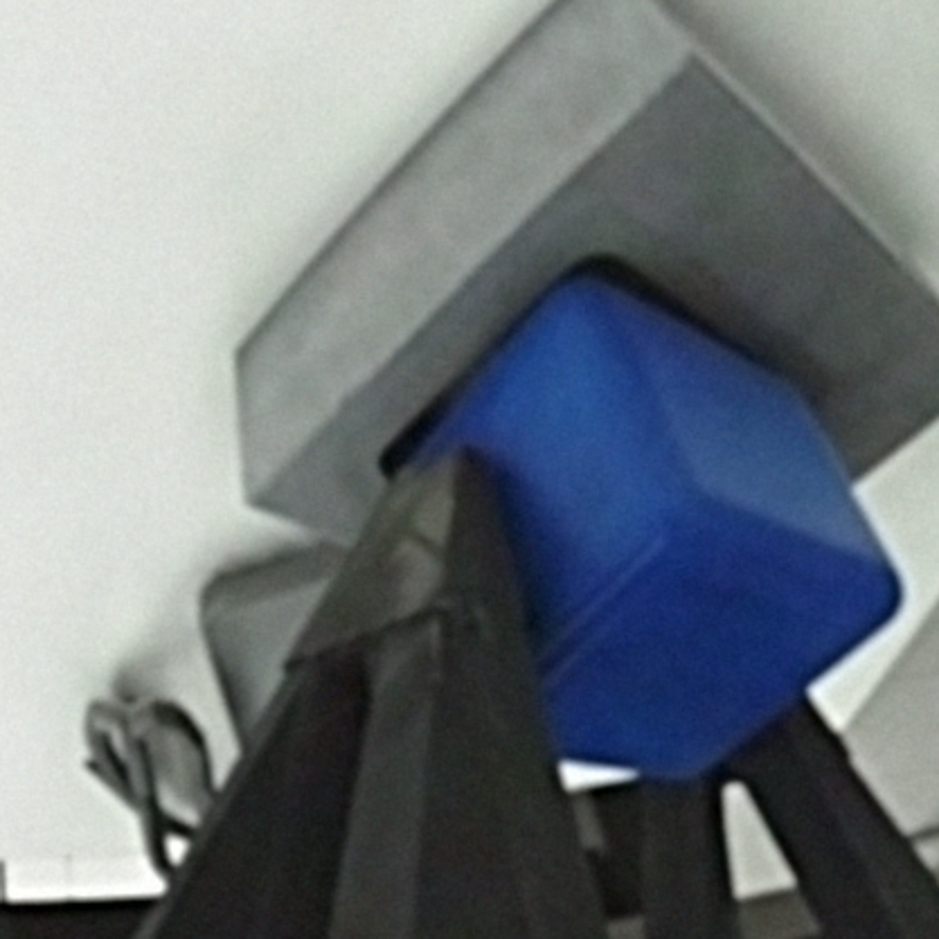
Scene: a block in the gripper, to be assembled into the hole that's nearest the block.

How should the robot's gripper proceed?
Twist the block 6° clockwise, as seen from its tail end. Then guide it straight in.
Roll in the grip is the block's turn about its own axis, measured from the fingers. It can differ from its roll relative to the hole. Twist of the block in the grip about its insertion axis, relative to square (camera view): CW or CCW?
CCW
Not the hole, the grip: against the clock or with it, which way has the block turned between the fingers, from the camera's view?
against
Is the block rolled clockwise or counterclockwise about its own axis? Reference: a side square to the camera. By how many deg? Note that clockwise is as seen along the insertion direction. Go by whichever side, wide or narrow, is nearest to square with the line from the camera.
Counterclockwise, 35°
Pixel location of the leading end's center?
(590, 429)
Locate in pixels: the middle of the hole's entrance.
(590, 426)
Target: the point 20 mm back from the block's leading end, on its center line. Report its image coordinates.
(636, 547)
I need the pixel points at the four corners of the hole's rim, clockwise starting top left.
(363, 469), (597, 240), (797, 389), (584, 563)
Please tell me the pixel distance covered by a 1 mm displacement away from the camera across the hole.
5.2
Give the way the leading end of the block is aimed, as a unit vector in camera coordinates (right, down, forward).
[-0.27, -0.73, 0.63]
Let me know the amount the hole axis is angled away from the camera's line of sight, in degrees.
48°
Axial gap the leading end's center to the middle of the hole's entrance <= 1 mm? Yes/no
Yes
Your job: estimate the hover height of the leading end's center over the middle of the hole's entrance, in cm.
0.07 cm
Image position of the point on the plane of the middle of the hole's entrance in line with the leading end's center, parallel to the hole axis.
(588, 425)
